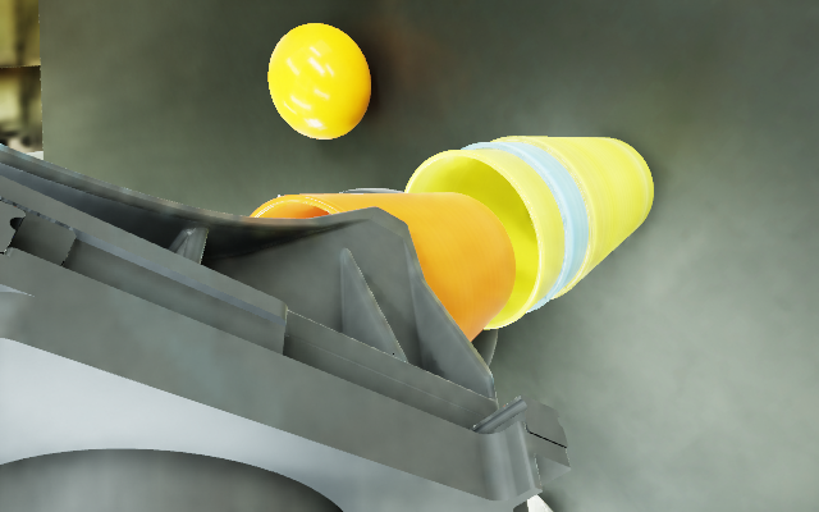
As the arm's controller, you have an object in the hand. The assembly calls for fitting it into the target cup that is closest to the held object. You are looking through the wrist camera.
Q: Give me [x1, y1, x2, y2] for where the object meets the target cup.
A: [340, 120, 690, 470]
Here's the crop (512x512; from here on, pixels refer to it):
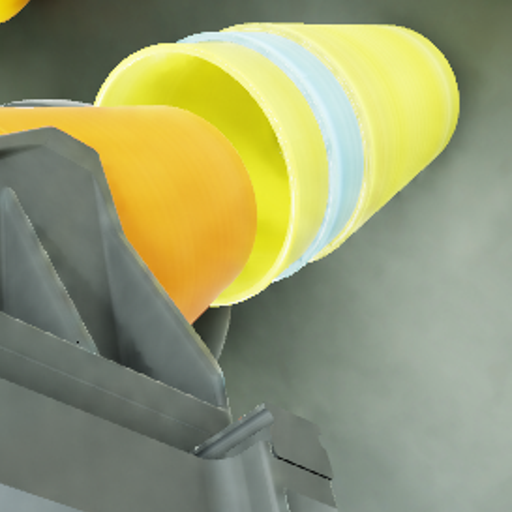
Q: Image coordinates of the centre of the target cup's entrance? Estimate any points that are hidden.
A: (182, 179)
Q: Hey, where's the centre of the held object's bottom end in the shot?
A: (171, 203)
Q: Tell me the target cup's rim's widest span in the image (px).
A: 254 px
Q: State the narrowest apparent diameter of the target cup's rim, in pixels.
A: 186 px
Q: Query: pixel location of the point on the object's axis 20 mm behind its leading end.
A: (129, 220)
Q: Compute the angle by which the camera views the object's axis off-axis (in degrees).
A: 37 degrees
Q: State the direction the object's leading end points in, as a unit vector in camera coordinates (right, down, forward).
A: [0.61, -0.23, 0.76]
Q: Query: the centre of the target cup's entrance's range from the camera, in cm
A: 27.2 cm
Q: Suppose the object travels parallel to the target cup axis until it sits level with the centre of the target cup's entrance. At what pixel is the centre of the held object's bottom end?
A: (199, 192)
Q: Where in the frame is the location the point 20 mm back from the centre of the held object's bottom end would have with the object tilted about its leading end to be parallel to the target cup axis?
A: (122, 223)
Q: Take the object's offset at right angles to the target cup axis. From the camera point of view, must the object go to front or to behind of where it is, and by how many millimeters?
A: To behind, 4 mm
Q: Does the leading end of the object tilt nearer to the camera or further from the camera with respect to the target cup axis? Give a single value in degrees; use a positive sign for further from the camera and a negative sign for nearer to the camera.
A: 8
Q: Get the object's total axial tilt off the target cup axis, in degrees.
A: 8 degrees
